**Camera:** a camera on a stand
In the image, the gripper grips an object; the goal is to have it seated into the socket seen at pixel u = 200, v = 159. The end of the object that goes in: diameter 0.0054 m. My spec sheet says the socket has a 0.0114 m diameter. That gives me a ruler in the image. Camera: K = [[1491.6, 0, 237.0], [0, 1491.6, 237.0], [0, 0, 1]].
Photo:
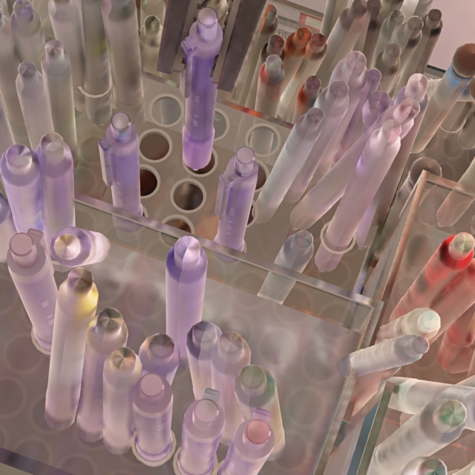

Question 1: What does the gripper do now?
Move the object 0.5 cm further from the camera. Then push it straight in.
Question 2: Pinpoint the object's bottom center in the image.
[195, 168]
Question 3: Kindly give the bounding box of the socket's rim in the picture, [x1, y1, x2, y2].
[184, 145, 215, 174]
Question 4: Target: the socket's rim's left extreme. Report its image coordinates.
[184, 158]
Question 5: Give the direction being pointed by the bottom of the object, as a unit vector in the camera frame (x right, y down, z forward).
[-0.05, 0.25, 0.97]
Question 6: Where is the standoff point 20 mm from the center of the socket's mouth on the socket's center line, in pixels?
[201, 143]
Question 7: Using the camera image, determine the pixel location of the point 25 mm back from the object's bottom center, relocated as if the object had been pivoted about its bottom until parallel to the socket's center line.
[197, 147]
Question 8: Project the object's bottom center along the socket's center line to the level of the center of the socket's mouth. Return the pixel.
[195, 172]
